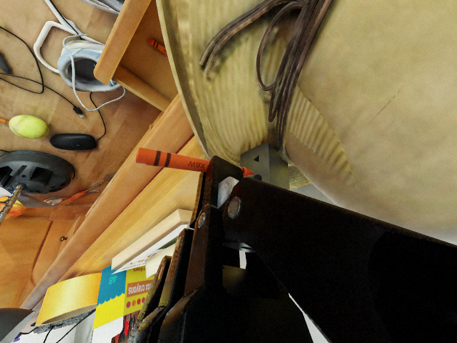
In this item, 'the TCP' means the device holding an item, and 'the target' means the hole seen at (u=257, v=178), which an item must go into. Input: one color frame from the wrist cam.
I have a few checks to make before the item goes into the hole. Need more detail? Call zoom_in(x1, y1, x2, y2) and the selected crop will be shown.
zoom_in(210, 130, 310, 230)
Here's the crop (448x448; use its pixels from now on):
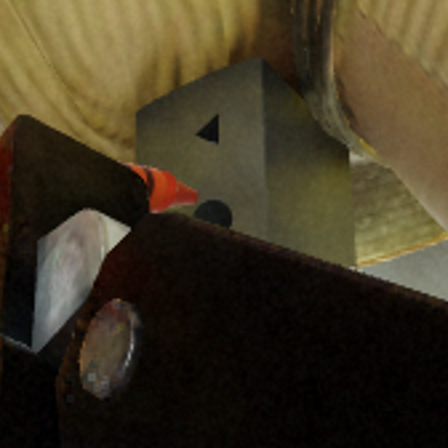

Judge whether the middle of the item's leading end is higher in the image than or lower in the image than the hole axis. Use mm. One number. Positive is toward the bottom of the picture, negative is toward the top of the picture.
-3.5

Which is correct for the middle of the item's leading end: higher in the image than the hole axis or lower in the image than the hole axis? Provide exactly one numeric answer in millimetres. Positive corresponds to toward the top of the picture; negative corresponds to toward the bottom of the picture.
3.5

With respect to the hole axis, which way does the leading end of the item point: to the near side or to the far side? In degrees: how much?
far side, 1.8 degrees

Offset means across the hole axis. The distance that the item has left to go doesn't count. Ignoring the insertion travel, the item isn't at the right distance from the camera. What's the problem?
It's too close to the camera.

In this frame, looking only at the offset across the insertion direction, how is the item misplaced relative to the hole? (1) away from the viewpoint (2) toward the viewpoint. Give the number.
2

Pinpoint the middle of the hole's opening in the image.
(211, 219)

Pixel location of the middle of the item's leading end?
(194, 197)

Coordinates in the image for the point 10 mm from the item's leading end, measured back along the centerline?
(158, 191)

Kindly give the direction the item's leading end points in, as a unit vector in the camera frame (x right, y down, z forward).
[0.74, 0.11, 0.67]

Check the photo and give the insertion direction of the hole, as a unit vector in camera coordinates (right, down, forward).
[0.75, 0.17, 0.64]

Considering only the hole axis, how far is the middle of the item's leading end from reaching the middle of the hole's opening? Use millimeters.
13.6 mm

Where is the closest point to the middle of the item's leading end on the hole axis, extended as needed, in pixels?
(167, 210)

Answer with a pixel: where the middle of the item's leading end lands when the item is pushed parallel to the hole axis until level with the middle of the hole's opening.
(238, 208)
